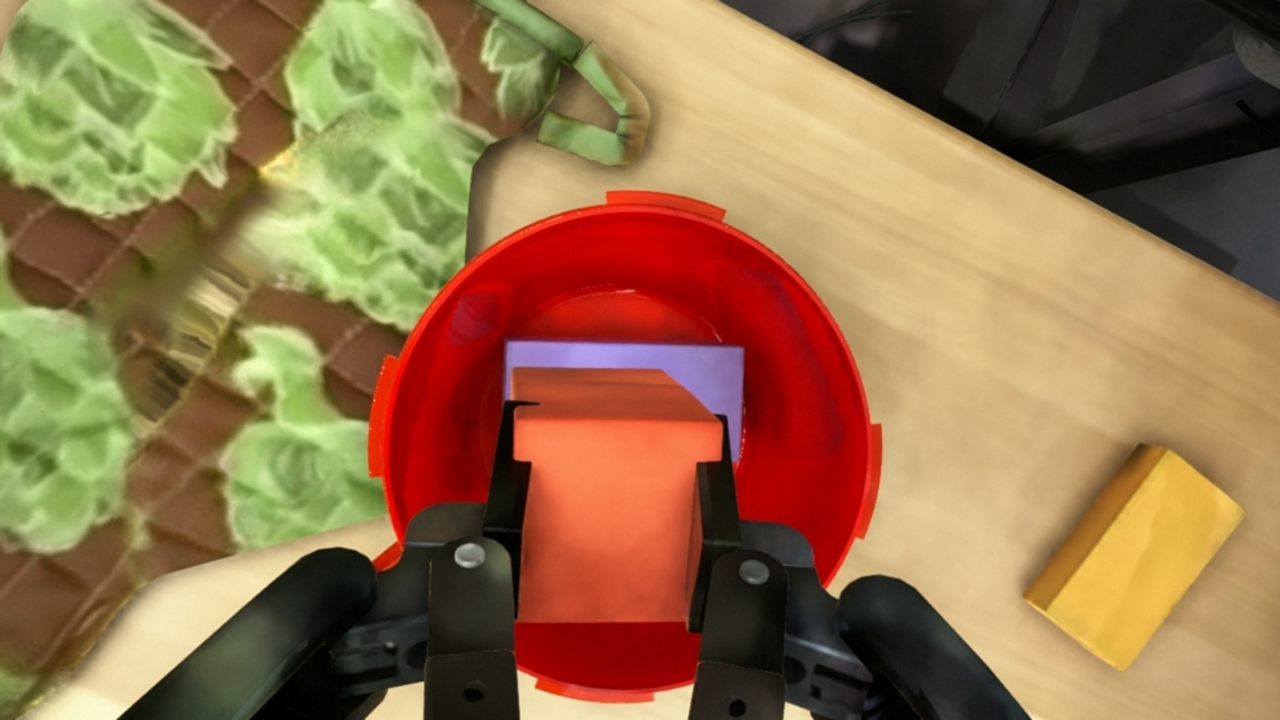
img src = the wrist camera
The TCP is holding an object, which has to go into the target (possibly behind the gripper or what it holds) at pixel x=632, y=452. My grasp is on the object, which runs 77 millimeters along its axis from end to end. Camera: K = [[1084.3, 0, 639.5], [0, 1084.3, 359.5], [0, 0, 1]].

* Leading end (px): [585, 441]
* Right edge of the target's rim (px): [867, 449]
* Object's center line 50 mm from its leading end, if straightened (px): [597, 470]
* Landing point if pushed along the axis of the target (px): [579, 426]
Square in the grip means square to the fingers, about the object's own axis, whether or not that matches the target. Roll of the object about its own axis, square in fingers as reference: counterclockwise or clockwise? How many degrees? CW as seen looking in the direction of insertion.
Counterclockwise, 2°
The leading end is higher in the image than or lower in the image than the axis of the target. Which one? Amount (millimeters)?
Higher, 8 mm
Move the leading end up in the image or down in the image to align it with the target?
Down
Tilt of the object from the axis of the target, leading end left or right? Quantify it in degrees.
Left, 1°
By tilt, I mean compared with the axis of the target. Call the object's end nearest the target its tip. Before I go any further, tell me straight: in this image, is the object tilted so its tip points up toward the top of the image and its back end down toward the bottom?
Yes
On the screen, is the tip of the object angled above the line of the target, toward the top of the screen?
Yes
